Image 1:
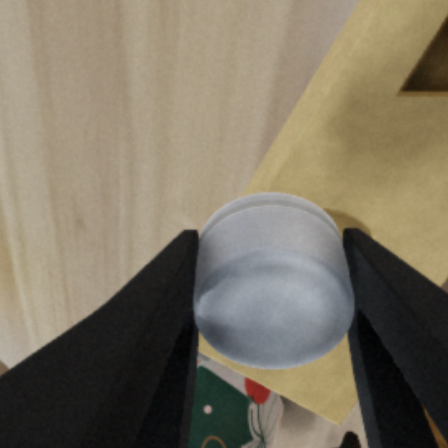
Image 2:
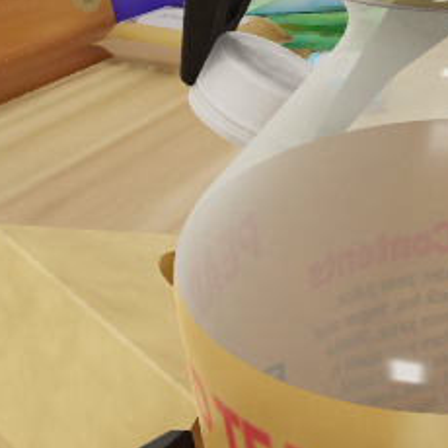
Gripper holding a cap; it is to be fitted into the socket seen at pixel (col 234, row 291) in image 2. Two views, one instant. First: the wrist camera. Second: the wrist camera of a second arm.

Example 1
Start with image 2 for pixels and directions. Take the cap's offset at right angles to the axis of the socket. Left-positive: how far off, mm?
13.5 mm
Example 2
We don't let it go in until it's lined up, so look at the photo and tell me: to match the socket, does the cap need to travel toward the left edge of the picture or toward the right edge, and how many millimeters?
Toward the right edge, 13.5 mm
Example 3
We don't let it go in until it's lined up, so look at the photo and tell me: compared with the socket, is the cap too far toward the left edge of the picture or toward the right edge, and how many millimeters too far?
Toward the left edge, 13.5 mm
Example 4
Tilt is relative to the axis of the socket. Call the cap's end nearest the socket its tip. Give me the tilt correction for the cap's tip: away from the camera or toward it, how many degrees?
Toward the camera, 13°
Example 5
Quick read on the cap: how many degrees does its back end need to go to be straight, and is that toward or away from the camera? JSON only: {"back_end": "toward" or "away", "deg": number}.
{"back_end": "away", "deg": 13}
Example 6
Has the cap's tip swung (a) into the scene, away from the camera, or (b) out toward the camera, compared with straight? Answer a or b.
a
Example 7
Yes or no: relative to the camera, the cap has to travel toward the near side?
Yes
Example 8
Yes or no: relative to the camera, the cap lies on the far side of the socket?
Yes
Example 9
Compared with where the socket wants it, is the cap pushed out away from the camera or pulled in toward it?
Pushed out
